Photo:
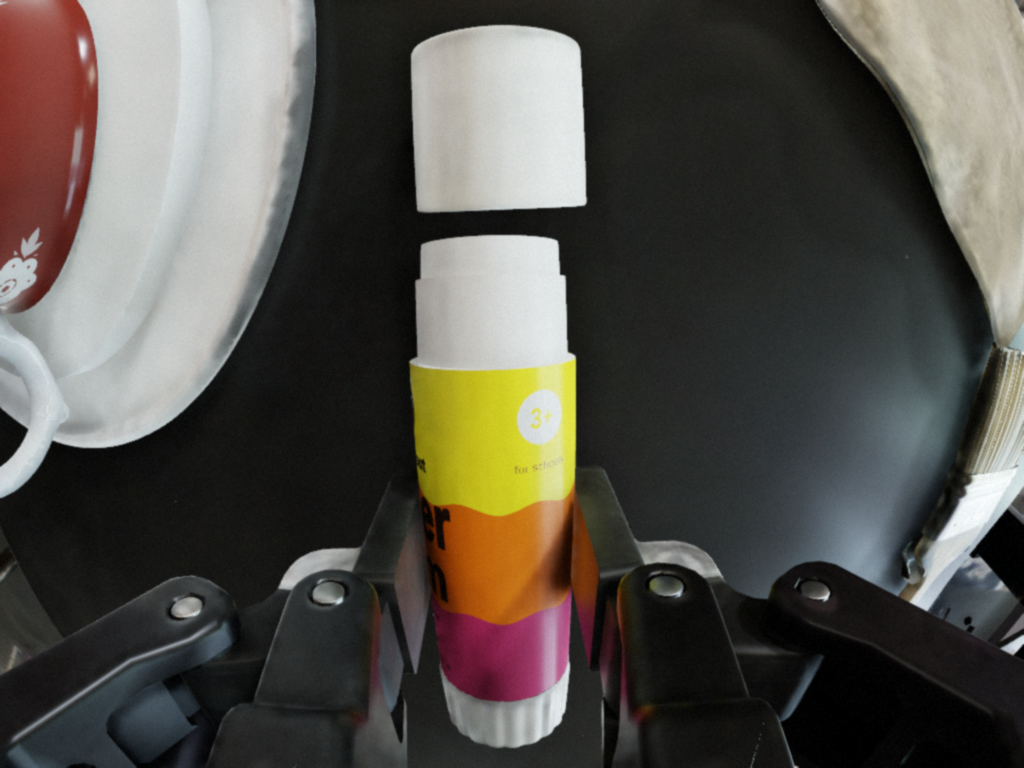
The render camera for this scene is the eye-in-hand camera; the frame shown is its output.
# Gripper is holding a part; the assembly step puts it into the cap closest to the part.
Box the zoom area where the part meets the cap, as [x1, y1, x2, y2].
[200, 60, 770, 630]
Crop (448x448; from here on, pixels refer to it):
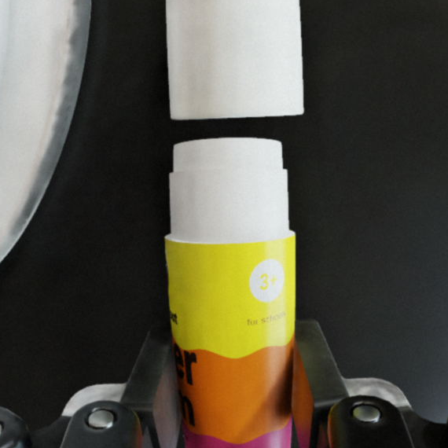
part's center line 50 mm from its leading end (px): (234, 353)
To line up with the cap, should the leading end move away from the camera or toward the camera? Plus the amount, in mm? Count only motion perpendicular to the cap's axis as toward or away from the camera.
Unclear from this view: probably between 1.0 mm away and 26.0 mm away. I'd look again from closer, or from another side.
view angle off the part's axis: 83.3°
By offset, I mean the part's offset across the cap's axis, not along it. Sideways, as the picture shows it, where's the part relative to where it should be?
Too far left
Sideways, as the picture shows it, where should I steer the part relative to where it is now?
Further right
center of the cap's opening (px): (237, 114)
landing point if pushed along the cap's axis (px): (226, 115)
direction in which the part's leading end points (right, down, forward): [-0.02, -0.98, -0.19]
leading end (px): (227, 142)
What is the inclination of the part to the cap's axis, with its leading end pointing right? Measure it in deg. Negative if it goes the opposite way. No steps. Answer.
1.1
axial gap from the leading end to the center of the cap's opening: 6.0 mm
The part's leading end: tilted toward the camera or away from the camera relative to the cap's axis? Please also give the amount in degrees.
away, 13.0°
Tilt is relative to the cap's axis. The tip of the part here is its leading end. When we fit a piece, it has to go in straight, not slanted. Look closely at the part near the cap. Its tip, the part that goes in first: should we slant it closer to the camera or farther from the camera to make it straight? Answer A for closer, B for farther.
A
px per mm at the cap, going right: 4.4
